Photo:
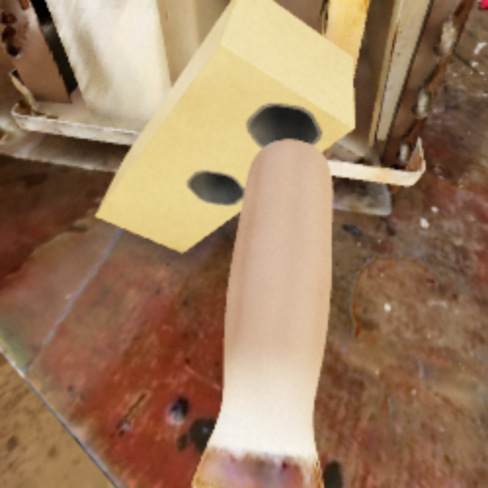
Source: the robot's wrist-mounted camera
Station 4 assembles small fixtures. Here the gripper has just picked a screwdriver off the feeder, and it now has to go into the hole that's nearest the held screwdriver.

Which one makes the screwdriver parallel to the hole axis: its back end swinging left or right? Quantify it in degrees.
left, 1.5°
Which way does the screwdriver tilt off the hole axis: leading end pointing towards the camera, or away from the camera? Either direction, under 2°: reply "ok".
towards
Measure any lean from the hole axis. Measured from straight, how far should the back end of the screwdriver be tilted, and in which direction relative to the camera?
5.6°, toward the camera
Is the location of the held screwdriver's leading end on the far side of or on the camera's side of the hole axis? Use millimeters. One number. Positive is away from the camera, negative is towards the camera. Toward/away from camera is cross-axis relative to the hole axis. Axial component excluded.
-20
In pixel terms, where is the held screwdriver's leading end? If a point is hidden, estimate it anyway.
(292, 153)
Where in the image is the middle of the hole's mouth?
(283, 130)
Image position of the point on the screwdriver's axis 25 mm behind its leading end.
(286, 210)
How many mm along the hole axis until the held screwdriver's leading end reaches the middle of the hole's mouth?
31 mm
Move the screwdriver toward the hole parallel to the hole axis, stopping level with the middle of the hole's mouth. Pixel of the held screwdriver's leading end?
(298, 101)
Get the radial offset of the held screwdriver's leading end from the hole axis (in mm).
21 mm
